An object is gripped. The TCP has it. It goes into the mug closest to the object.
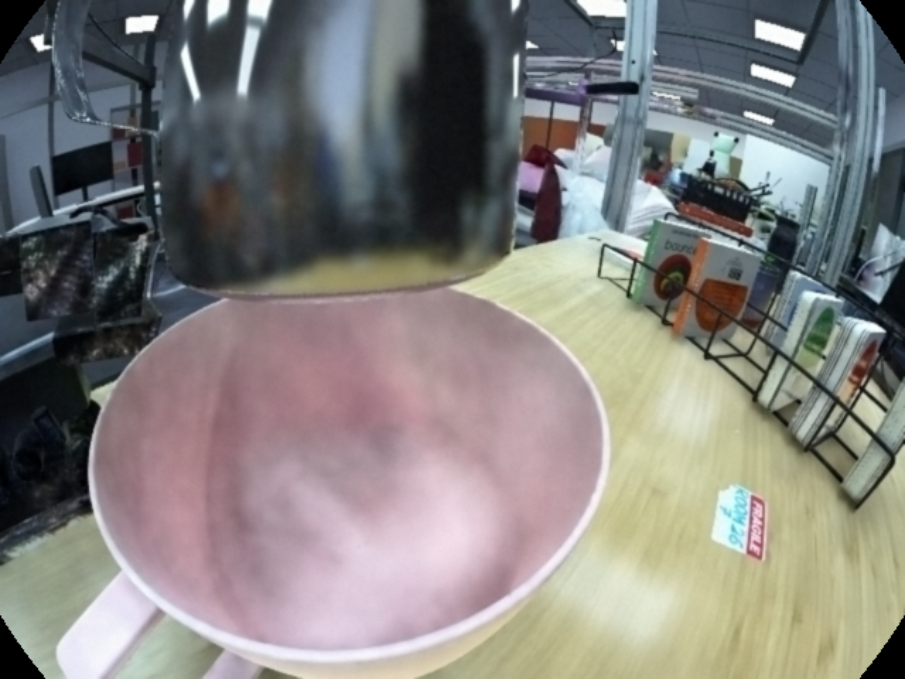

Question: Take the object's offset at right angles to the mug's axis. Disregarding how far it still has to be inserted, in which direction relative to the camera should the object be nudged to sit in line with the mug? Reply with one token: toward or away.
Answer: toward

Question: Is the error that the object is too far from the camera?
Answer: Yes

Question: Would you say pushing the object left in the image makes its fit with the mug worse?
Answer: No

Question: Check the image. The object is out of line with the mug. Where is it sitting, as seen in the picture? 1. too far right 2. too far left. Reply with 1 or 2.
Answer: 1

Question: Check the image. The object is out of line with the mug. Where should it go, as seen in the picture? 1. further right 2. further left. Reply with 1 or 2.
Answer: 2
